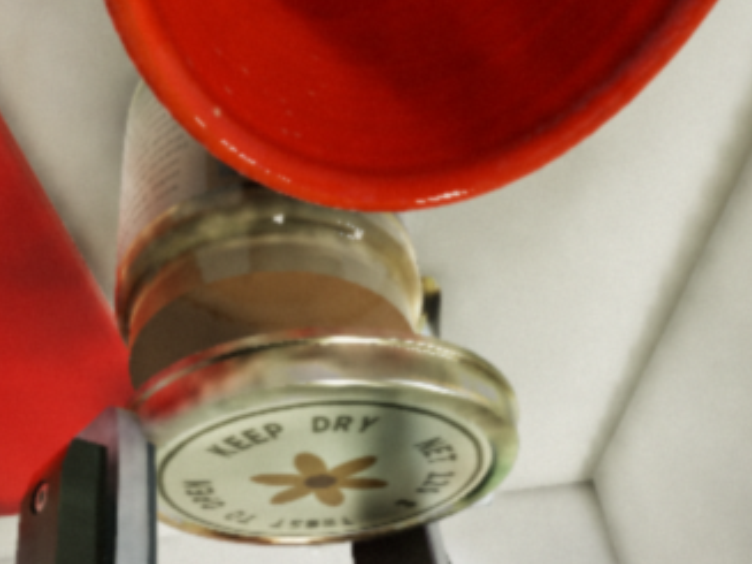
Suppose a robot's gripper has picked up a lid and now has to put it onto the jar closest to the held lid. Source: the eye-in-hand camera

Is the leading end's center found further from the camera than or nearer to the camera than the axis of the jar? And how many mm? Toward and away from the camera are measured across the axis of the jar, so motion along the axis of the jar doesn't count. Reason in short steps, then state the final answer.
Leading end at (317, 442), jar at (275, 374)
Gap along the axis ≈ 31.0 mm
Pushed straight on, it lands at (303, 316)
Its miss has a component of 54.8 px nearer to the camera
Scale that way ≈ 2.84 px/mm
Offset = 54.8 / 2.84 = 19.3 mm
Answer: nearer, 19.3 mm

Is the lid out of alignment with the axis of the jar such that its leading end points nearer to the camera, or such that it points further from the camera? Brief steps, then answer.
If it were straight, the lid would be seen about 59° from end-on
It's seen about 63° from end-on
Its tail end leans 63 - 59 = 4° further from the camera, so its leading end points nearer to the camera
Answer: nearer

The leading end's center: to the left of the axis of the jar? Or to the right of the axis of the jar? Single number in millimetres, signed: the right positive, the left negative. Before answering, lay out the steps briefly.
Leading end at (317, 442), jar at (275, 374)
Gap along the axis ≈ 31.0 mm
Pushed straight on, it lands at (303, 316)
Its miss has a component of 33.0 px to the right
Scale that way ≈ 4.49 px/mm
Offset = 33.0 / 4.49 = 7.3 mm
Answer: 7.3
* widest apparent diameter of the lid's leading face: 403 px
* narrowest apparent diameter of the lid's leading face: 186 px
